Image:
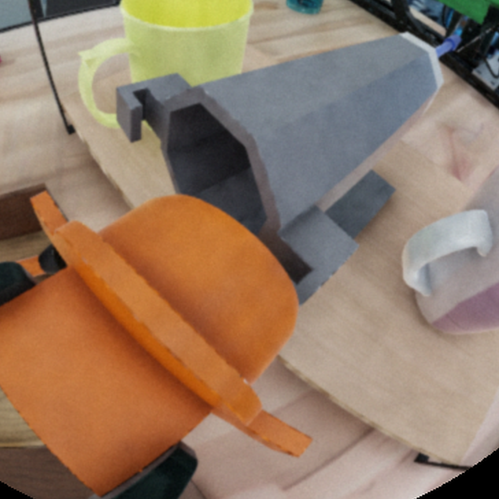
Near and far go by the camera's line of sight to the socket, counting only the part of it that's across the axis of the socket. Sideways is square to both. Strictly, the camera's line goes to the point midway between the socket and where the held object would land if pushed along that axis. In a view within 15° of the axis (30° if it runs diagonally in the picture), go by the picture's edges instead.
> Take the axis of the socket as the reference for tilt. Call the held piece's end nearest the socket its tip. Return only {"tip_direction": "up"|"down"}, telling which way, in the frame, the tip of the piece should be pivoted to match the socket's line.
{"tip_direction": "down"}

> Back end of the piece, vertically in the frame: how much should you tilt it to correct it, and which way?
10.2°, up

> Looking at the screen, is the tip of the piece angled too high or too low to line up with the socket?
Too high

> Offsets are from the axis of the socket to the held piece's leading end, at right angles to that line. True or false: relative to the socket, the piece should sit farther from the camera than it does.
True

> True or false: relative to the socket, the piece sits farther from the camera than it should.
False

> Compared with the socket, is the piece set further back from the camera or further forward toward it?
Further forward

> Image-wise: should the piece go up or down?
Up

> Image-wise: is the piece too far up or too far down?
Too far down

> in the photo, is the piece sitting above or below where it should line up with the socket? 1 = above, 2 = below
2

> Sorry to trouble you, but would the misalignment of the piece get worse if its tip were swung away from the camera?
Yes

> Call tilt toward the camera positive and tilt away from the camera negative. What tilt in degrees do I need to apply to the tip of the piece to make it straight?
+5.4°

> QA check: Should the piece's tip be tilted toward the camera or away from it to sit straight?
The tip should be tilted 5.4° toward the camera.
